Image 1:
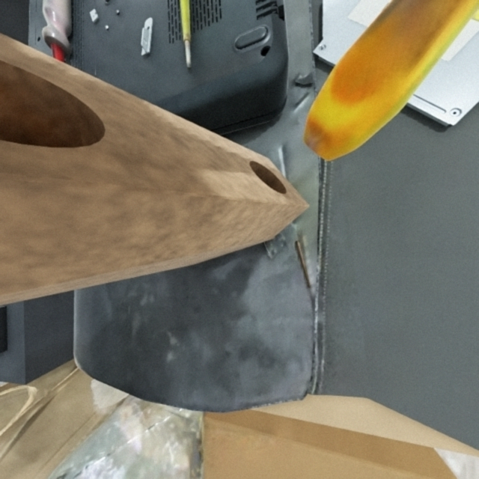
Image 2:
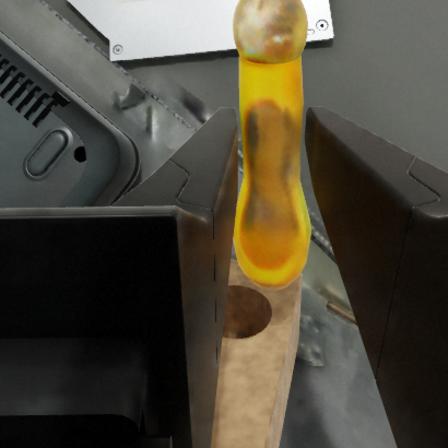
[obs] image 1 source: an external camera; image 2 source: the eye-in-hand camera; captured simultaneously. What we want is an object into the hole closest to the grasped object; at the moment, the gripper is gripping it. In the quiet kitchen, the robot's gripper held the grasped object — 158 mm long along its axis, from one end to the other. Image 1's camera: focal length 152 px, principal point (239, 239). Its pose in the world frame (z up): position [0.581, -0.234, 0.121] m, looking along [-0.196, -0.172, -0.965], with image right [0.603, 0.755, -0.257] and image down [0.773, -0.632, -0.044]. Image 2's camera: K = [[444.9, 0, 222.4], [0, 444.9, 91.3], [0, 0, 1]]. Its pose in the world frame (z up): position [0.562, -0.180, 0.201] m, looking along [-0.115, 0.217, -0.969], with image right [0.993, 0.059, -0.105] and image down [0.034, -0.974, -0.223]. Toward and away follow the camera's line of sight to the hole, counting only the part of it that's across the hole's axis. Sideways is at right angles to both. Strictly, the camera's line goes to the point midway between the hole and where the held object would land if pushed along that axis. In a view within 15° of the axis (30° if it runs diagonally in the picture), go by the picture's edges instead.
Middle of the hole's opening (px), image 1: (268, 177)
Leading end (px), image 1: (315, 150)
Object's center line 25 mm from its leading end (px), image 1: (398, 51)
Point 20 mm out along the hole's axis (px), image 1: (301, 136)
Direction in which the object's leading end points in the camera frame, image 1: [-0.46, 0.55, 0.69]
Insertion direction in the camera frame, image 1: [-0.54, 0.57, 0.62]
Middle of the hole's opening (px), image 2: (235, 309)
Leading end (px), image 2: (270, 275)
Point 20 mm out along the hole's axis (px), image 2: (236, 255)
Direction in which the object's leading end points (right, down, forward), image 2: [0.03, 0.93, 0.38]
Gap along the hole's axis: 20 mm
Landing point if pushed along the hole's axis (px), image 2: (268, 331)
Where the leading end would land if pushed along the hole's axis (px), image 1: (276, 193)
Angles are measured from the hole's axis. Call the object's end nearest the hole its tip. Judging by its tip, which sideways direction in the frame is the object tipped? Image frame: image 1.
Right
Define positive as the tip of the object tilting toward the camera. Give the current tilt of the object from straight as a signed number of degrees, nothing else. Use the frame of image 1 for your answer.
-6
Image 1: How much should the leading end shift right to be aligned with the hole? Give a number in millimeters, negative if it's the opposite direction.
-8
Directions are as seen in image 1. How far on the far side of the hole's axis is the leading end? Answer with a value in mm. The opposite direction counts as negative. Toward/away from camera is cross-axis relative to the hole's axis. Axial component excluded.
-10
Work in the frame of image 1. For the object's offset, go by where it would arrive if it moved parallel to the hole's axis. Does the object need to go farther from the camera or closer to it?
Farther from the camera, by 10 mm.
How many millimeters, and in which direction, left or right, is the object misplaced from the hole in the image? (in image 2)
10 mm, right
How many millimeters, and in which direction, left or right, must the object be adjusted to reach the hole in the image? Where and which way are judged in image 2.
10 mm, left
